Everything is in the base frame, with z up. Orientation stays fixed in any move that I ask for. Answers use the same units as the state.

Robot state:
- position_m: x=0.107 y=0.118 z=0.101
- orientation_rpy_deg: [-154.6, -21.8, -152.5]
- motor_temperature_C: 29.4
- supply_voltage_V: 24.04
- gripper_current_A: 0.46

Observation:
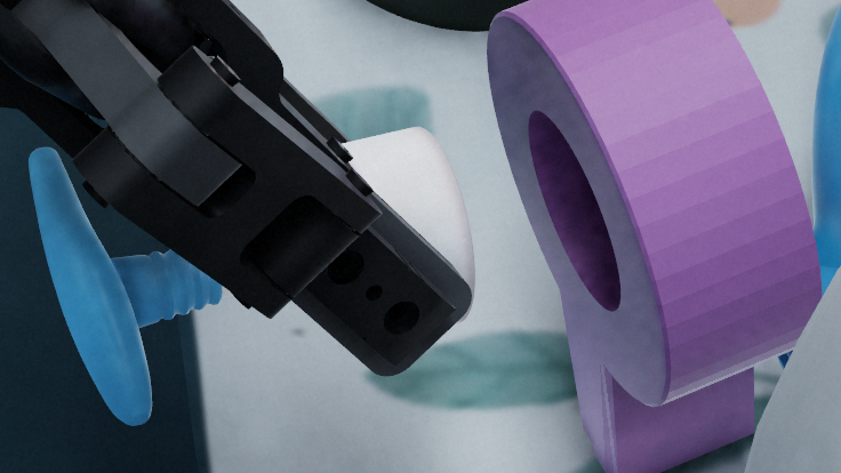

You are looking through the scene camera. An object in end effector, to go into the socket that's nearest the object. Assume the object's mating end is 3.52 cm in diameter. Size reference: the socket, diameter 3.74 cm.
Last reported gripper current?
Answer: 0.46 A

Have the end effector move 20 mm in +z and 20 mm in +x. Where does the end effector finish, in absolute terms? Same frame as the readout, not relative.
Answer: x=0.127 y=0.118 z=0.121
